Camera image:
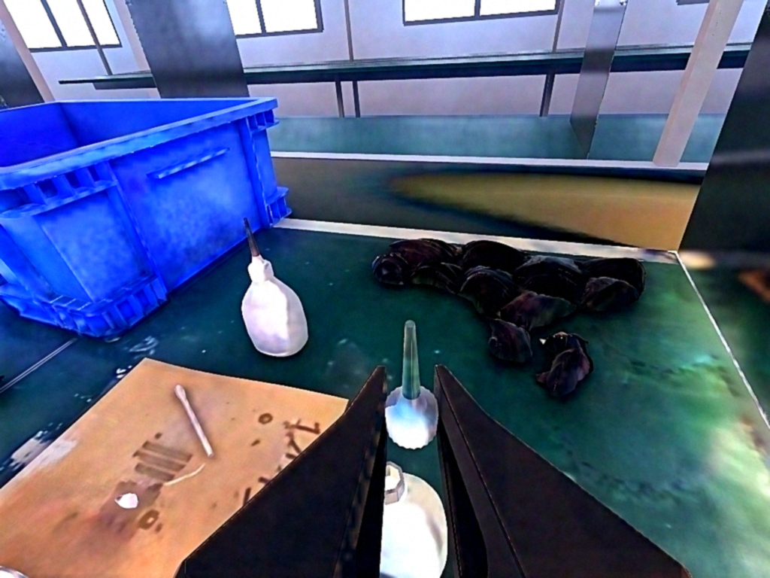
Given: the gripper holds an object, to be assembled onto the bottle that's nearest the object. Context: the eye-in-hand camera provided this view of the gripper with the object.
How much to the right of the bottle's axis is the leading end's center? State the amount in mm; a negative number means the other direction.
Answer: 9.4

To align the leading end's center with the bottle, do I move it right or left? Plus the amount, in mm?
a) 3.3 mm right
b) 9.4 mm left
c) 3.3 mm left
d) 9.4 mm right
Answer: b

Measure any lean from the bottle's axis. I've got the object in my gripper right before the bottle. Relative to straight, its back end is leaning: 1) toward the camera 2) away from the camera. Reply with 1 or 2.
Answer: 1

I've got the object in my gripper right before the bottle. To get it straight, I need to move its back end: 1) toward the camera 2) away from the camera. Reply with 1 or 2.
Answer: 2

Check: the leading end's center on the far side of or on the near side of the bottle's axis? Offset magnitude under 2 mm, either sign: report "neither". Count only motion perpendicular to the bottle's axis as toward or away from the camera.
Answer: neither

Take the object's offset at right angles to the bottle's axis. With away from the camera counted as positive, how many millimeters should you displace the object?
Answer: 1.1 mm
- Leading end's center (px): (411, 423)
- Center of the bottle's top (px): (387, 477)
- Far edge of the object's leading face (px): (409, 399)
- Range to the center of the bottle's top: 15.0 cm
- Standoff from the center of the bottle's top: 33.6 mm
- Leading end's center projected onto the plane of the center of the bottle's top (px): (413, 478)
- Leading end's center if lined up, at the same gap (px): (381, 422)
